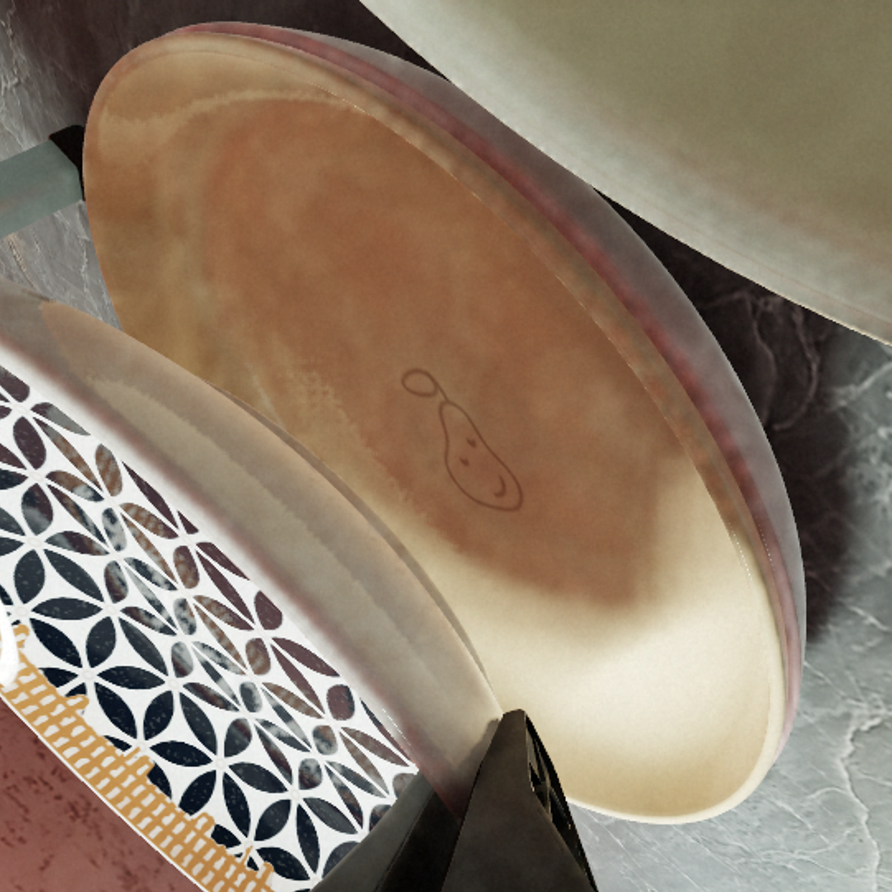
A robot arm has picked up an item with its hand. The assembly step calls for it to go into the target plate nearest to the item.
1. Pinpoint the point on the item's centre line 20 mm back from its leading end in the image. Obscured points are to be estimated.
(216, 668)

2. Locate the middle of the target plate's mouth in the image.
(398, 513)

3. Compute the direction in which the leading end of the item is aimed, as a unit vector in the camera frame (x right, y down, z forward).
[0.57, -0.64, 0.52]

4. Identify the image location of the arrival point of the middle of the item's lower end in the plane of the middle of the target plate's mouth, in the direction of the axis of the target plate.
(381, 525)

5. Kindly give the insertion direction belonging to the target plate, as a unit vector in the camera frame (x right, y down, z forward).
[0.62, -0.65, 0.44]

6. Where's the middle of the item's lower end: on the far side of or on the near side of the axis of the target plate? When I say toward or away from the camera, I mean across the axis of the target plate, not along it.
Far side

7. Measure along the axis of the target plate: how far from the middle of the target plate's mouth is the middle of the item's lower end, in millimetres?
31.5 mm

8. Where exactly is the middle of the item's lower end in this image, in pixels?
(283, 610)

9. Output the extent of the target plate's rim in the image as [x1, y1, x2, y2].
[88, 53, 766, 815]

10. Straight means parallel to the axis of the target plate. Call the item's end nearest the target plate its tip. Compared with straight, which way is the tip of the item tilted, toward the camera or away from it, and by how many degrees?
Away from the camera, 5.4°

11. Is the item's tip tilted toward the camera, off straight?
No.

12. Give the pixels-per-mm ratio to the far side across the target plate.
1.8

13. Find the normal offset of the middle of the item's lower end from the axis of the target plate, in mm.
11.8
